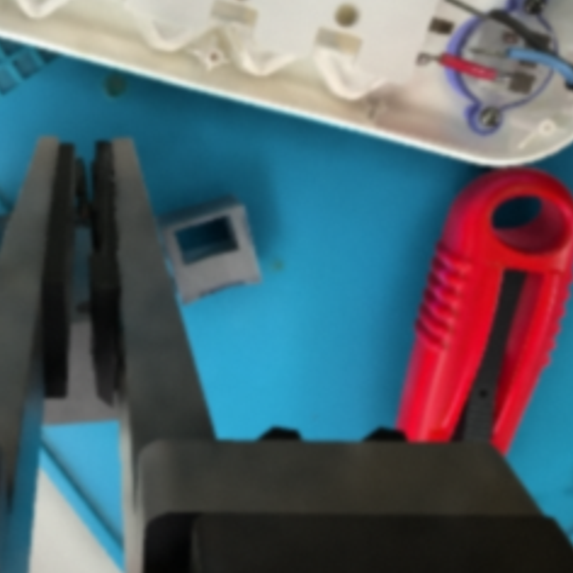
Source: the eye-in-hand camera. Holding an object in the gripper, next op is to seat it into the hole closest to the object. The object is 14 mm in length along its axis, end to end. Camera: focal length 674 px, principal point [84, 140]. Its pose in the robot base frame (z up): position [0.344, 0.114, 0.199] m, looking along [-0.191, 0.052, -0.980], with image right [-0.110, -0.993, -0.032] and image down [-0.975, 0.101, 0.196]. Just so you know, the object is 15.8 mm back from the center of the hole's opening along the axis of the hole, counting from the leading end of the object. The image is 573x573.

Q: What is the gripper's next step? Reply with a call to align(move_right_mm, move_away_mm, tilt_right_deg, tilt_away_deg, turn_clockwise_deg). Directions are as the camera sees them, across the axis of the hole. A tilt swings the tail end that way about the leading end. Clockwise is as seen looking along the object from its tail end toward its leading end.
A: align(-0.4, -1.9, 0, 0, 0)

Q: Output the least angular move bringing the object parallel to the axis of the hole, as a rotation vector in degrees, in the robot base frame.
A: [0, 0, 0]

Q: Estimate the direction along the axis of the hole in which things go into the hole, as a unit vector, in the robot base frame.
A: [-1.00, 0.00, 0.00]

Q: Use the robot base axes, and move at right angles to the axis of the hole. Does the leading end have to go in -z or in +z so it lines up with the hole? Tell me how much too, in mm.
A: +z, 2 mm

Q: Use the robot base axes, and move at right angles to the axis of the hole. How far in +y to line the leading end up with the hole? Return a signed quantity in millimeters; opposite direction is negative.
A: 0

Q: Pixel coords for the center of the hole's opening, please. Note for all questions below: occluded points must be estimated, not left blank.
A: [92, 306]

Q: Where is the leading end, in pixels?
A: [85, 227]

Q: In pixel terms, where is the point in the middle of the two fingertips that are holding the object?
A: [85, 186]

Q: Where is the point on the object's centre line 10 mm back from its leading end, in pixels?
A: [80, 178]

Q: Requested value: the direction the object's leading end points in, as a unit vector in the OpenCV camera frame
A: [0.11, 0.98, 0.19]

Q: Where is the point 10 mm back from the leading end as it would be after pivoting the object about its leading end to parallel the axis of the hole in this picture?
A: [80, 178]

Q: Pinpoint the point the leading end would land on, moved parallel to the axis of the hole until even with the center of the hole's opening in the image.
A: [94, 302]

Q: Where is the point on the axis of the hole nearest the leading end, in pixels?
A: [83, 230]
